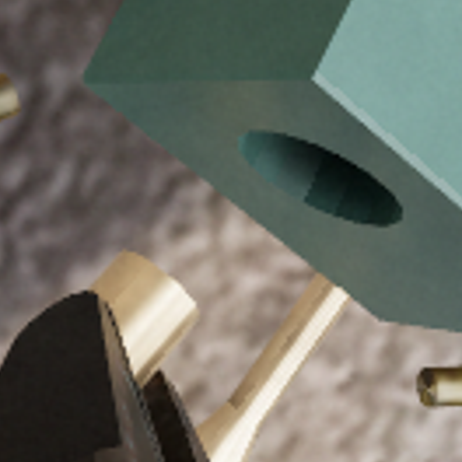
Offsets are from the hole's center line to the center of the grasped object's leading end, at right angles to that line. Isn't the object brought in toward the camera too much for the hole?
No
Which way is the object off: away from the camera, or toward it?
away
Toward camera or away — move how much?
9.4 mm toward the camera.
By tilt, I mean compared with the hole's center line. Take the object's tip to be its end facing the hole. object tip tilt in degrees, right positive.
12.1
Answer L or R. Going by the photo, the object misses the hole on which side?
L
